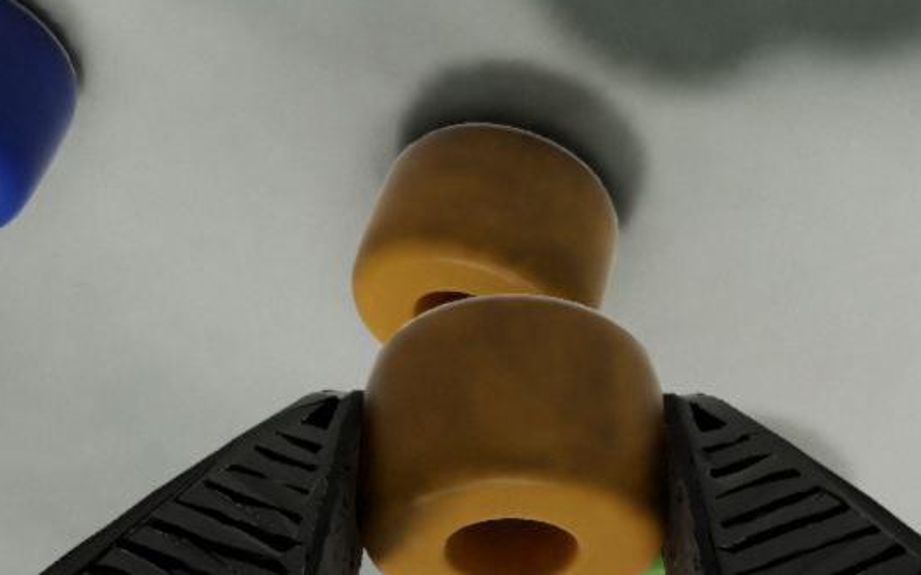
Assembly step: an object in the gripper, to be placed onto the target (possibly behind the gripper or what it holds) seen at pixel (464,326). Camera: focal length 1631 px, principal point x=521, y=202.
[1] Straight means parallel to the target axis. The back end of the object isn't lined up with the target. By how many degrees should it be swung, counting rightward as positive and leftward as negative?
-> -13°

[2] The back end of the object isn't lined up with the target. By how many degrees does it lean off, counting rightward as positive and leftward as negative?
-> +13°

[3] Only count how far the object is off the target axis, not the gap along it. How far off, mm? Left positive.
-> -6.1 mm

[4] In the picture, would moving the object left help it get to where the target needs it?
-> Yes

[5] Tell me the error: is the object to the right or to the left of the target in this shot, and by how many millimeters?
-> To the right, 6.1 millimeters

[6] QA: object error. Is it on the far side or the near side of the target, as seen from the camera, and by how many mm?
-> Near side, 18.5 mm

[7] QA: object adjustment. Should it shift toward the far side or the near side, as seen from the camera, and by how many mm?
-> Far side, 18.5 mm
